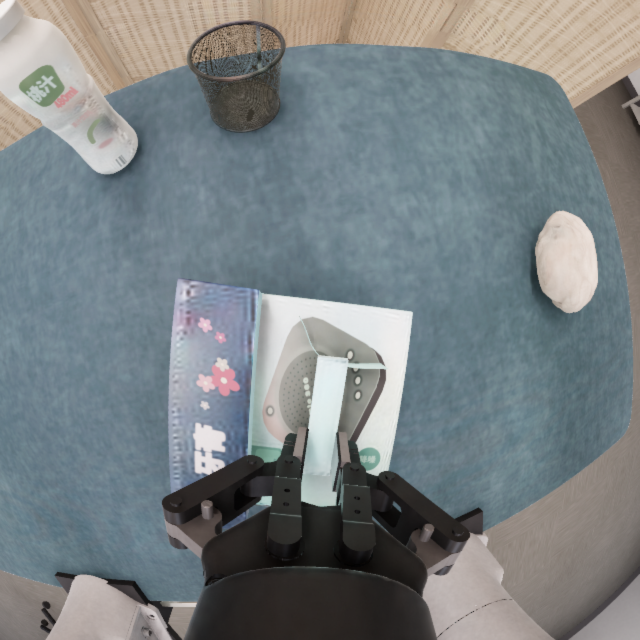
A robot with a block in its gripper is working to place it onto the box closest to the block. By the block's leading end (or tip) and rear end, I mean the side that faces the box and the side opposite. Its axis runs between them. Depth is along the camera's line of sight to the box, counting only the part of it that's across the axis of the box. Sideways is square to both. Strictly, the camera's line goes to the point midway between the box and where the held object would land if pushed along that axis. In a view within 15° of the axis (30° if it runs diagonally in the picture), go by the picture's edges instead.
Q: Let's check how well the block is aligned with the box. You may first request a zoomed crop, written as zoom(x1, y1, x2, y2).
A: zoom(160, 170, 550, 560)
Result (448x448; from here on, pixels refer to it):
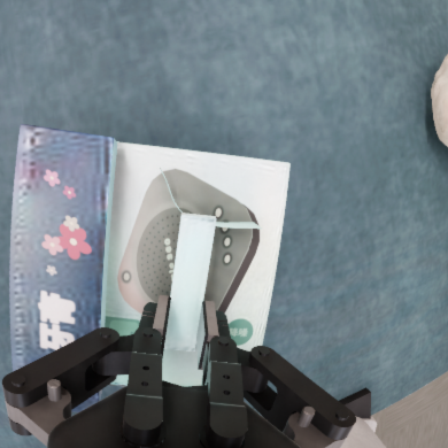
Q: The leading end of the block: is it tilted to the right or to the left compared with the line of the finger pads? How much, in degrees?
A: 0 degrees
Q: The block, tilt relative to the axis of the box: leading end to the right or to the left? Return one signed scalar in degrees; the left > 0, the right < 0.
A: -7
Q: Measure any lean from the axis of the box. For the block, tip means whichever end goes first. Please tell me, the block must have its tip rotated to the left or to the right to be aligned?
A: To the left.
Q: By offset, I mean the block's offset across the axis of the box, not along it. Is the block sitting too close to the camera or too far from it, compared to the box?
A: Too close
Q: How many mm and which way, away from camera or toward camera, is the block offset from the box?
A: 6.4 mm toward the camera.
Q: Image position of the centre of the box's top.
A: (191, 282)
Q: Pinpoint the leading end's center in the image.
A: (188, 283)
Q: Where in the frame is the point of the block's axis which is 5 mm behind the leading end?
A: (188, 286)
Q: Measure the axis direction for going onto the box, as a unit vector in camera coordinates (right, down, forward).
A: [-0.12, -0.01, 0.99]
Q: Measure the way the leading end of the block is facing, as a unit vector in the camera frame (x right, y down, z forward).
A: [0.00, -0.02, 1.00]
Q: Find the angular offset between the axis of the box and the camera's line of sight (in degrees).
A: 20
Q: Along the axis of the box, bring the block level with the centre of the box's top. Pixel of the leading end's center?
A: (184, 274)
